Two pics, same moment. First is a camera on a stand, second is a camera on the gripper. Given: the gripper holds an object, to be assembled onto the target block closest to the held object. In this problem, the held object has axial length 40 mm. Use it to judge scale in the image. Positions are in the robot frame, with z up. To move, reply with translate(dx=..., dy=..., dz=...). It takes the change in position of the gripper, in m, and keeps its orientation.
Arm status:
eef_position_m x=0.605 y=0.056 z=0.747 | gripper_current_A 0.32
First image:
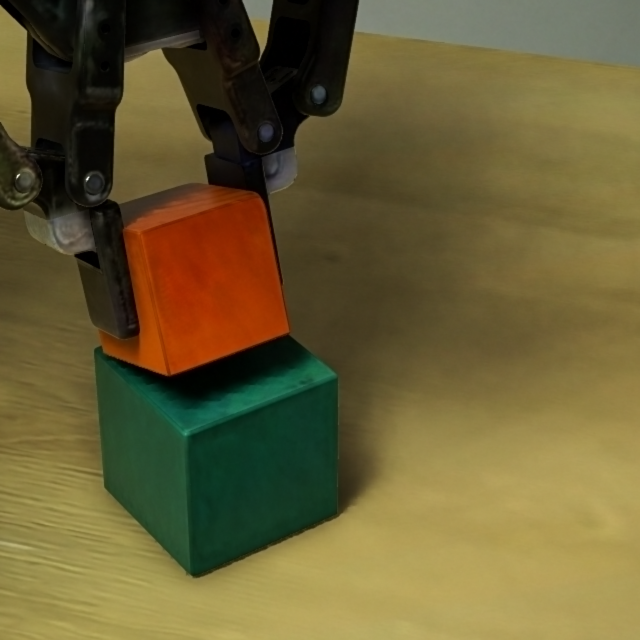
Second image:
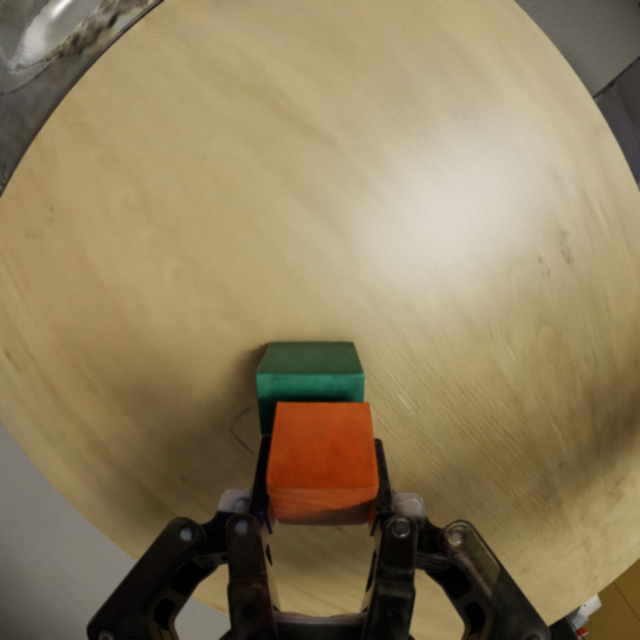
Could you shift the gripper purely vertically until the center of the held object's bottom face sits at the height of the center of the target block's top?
translate(dx=0.000, dy=0.000, dz=-0.008)

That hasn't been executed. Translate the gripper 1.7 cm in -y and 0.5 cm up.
translate(dx=0.000, dy=-0.017, dz=0.005)
